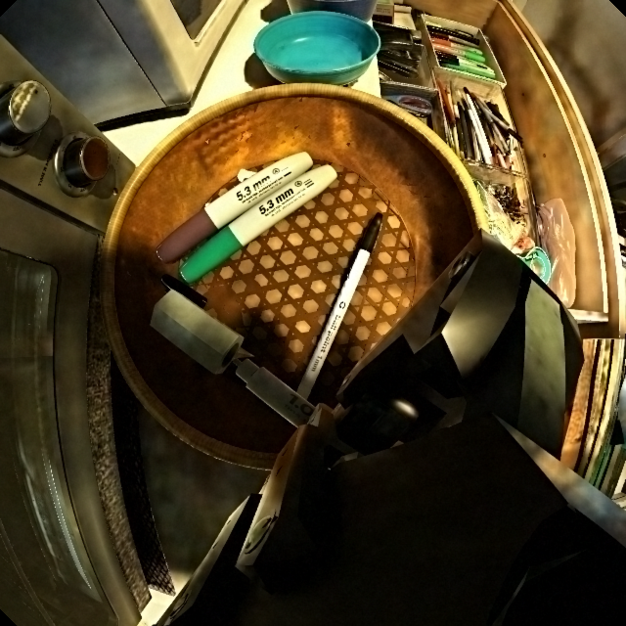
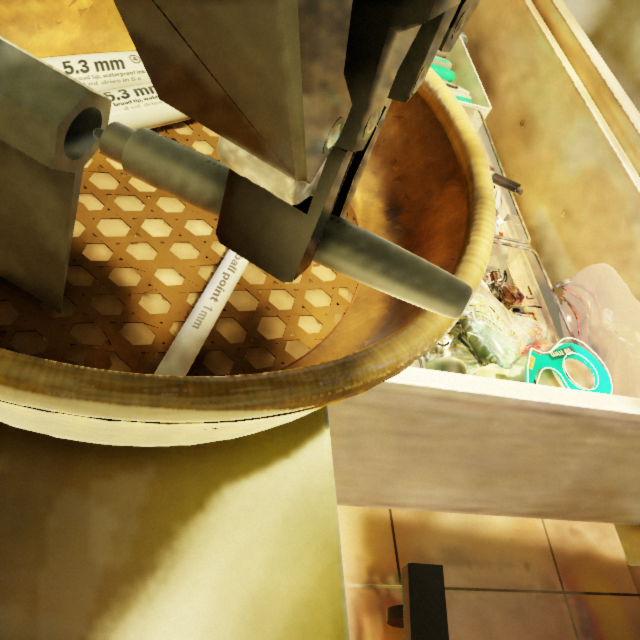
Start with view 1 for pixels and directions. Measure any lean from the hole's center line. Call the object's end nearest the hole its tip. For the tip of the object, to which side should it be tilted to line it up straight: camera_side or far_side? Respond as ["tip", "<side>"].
["tip", "camera_side"]
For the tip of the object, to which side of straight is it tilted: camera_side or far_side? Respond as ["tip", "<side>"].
["tip", "far_side"]
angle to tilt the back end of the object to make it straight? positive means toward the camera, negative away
-8°
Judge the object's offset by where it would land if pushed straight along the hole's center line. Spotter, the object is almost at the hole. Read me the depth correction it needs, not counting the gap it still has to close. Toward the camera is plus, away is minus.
-2 mm
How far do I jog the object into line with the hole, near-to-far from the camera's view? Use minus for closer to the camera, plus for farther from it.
+2 mm
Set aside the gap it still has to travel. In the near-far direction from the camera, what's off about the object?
It's too near the camera.
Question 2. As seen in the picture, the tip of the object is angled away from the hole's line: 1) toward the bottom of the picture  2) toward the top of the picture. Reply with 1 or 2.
2
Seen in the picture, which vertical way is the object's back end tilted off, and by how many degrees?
Down, 7°
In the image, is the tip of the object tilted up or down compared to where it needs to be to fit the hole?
up
